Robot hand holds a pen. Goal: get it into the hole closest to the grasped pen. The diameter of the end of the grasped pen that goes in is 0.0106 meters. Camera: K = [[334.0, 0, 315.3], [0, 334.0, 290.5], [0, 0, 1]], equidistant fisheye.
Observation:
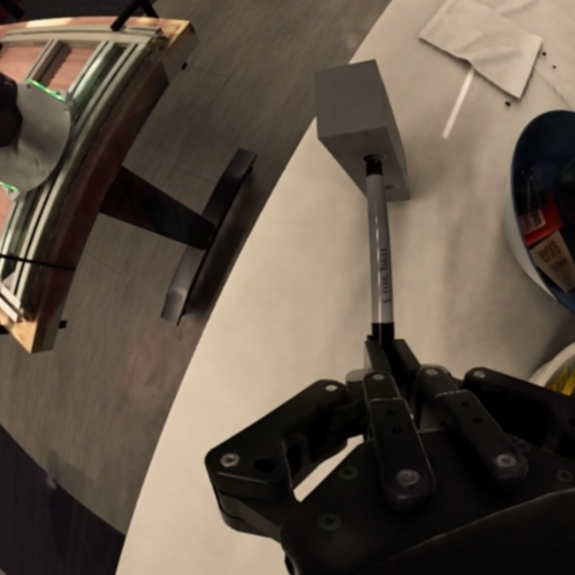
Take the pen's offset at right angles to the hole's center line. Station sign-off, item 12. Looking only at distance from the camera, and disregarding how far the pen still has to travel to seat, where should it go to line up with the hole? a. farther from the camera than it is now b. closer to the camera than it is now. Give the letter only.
a
